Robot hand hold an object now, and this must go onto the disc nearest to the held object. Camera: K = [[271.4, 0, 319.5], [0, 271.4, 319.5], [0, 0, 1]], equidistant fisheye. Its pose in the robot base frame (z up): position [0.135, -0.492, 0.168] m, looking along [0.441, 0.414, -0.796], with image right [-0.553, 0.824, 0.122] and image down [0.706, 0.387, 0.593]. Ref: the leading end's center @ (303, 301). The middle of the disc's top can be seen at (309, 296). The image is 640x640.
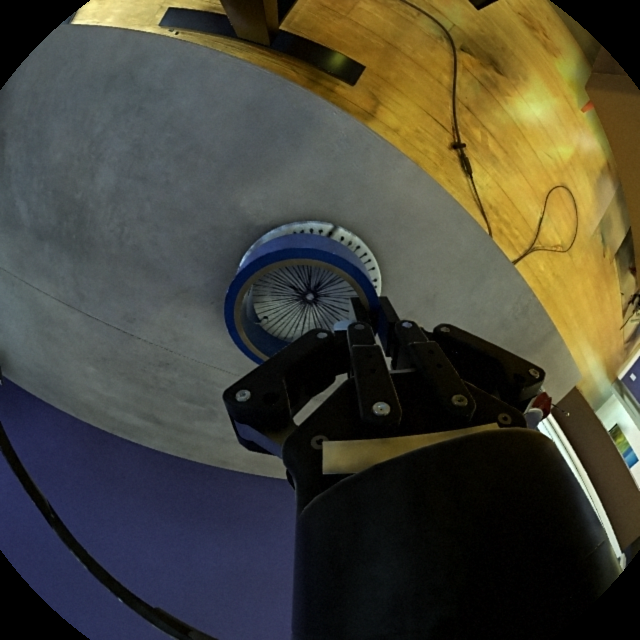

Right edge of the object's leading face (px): (373, 295)
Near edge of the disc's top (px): (299, 223)
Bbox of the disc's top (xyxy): [234, 223, 381, 351]
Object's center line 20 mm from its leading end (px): (301, 318)
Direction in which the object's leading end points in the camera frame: [-0.02, -0.58, 0.81]
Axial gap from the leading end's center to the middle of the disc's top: 6.6 mm
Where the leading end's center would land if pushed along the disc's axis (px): (302, 296)
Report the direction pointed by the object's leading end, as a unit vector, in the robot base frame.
[-0.05, 0.10, -0.99]
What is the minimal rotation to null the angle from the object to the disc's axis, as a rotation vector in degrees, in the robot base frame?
[-6, -3, 0]
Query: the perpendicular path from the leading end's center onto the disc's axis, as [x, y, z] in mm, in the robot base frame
[-2.3, 4.3, 0.0]
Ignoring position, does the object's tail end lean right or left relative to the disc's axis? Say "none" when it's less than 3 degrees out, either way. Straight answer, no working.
Left
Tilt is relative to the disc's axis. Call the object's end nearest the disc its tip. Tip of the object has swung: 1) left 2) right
2
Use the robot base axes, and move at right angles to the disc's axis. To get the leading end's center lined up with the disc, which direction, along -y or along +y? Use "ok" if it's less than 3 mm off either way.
+y
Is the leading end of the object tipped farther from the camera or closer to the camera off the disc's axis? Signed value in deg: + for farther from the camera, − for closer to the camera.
2
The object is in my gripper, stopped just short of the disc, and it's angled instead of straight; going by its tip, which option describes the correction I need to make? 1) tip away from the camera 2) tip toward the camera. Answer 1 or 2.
2
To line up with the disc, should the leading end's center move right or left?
Right
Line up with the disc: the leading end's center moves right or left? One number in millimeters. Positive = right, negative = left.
4.7
